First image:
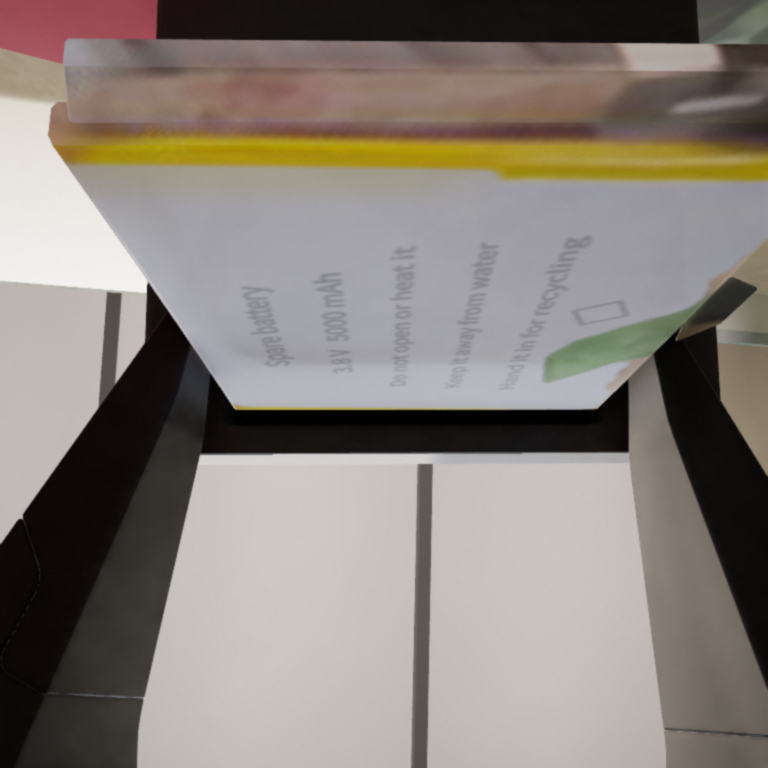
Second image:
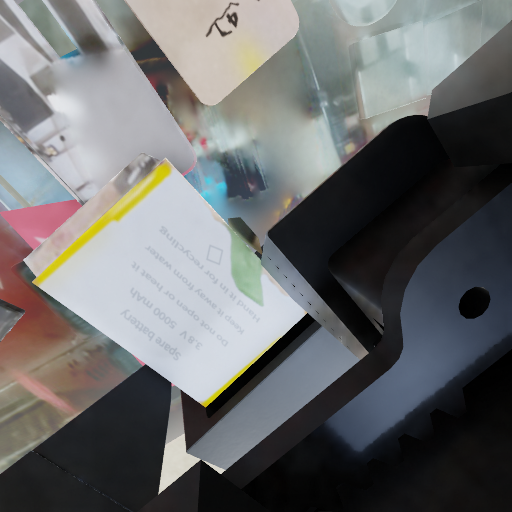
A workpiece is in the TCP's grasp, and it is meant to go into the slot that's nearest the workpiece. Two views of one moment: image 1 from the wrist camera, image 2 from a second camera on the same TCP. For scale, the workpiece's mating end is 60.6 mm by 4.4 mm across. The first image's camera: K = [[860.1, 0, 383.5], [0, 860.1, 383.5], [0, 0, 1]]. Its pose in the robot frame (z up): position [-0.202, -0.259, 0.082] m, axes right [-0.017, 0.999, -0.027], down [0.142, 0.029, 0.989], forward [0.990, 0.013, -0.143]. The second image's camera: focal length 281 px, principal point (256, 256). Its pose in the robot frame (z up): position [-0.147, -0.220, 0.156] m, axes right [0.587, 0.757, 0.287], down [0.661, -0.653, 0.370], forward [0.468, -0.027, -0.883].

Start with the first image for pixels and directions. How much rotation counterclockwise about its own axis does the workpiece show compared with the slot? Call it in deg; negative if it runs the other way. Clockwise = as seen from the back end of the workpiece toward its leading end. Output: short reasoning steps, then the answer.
Across its leading end, its midline runs from (239, 399) to (591, 399)
Matched to the slot, that would run from (239, 399) to (590, 398)
So it's rolled about 0°
Final answer: 0

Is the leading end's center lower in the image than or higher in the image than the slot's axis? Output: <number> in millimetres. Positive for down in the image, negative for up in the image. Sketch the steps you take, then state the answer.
Leading end at (415, 399), slot at (412, 399)
Gap along the axis ≈ 3.0 mm
Pushed straight in, it lands at (414, 401)
Its miss has a component of 2.2 px down in the image
Scale that way ≈ 5.83 px/mm
Offset = 2.2 / 5.83 = 0.4 mm
Final answer: 0.4

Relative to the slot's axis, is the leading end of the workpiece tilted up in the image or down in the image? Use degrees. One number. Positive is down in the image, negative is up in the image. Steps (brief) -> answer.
Leading end at (415, 399)
50 mm back along its center line: (430, 284)
If it were straight, that would be at (427, 341)
The difference has a component of 58.7 px up in the image
At about 8.89 px/mm, that's 58.7 / 8.89 = 6.6 mm
Its back end leans asin(6.6 / 50) = 8° that way, so its leading end points down in the image
Final answer: 8

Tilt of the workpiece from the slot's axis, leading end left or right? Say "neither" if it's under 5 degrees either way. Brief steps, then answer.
Leading end at (415, 399)
50 mm back along its center line: (430, 284)
If it were straight, that would be at (427, 341)
The difference has a component of 3.7 px right
At about 9.1 px/mm, that's 3.7 / 9.1 = 0.4 mm
Its back end leans asin(0.4 / 50) = 0° that way
Final answer: neither

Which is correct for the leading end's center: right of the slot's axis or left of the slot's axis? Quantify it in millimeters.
right, 0.4 mm
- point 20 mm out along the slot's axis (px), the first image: (415, 382)
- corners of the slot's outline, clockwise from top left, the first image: (222, 374), (603, 372), (605, 424), (221, 425)
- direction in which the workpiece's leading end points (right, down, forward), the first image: [0.00, 0.27, 0.96]
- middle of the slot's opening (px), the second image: (259, 361)
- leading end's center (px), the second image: (256, 358)
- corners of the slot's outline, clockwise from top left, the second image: (204, 403), (309, 306), (318, 317), (207, 420)
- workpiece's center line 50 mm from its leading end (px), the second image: (171, 283)
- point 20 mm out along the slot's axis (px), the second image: (230, 338)
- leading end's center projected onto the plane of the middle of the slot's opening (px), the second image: (260, 361)
